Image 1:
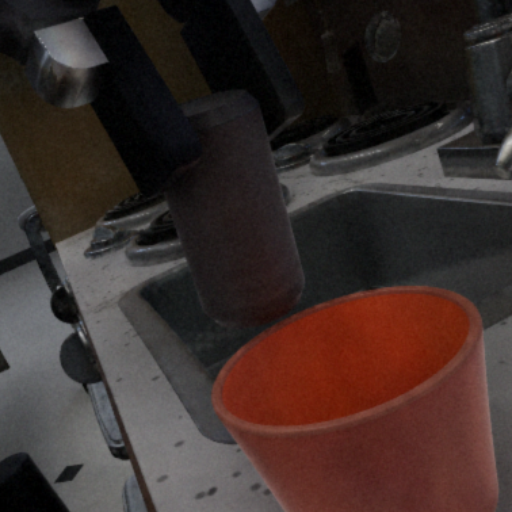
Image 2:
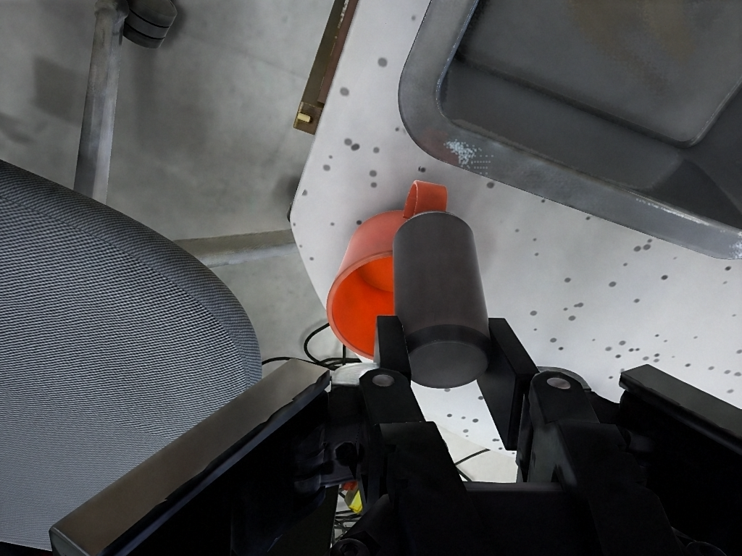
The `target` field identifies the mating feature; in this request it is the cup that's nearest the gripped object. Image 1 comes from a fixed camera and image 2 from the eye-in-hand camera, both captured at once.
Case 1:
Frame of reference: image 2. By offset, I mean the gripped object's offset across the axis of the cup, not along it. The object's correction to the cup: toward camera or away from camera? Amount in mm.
Away from camera, 36 mm.
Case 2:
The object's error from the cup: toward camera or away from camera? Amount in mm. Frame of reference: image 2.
Toward camera, 36 mm.
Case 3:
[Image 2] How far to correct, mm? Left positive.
14 mm
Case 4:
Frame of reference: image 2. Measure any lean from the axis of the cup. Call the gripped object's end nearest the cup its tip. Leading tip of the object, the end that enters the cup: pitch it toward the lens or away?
Away
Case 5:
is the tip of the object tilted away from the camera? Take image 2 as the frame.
no
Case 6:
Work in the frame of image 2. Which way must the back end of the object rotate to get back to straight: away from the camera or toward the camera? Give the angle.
Toward the camera, 8.6°
